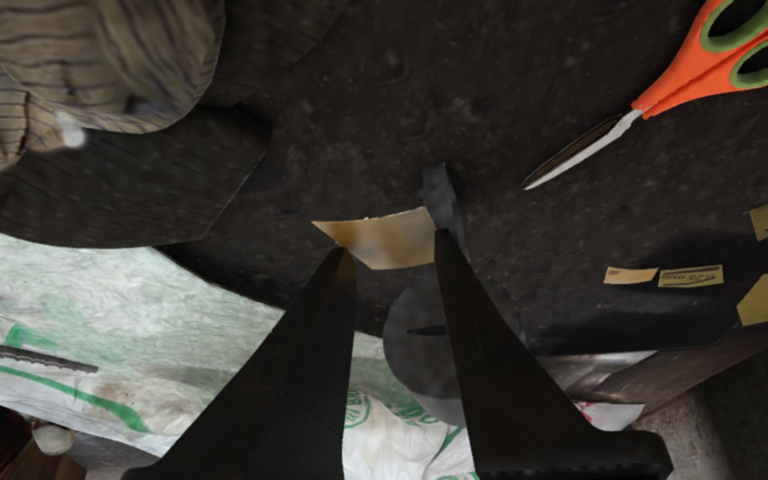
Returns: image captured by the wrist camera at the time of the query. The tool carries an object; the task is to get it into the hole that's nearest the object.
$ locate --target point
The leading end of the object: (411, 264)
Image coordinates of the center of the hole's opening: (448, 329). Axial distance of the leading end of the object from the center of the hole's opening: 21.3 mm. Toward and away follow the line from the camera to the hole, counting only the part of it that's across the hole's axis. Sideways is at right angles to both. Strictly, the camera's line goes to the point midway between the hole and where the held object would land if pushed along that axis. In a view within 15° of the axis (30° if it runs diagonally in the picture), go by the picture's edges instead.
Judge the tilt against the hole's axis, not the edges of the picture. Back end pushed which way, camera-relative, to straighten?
Away from the camera.
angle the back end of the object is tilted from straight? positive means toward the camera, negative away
+16°
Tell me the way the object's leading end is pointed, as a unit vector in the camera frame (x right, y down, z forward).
[0.32, 0.29, 0.90]
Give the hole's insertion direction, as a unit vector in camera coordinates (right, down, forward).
[0.33, 0.56, 0.76]
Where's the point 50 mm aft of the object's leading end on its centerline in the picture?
(356, 215)
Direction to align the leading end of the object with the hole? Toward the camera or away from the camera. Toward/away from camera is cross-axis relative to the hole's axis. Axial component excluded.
toward
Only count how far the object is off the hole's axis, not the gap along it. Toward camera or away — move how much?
16.9 mm toward the camera.
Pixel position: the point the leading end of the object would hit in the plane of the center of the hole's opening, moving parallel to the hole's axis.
(427, 294)
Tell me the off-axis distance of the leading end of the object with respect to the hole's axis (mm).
16.9 mm
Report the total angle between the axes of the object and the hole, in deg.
17°
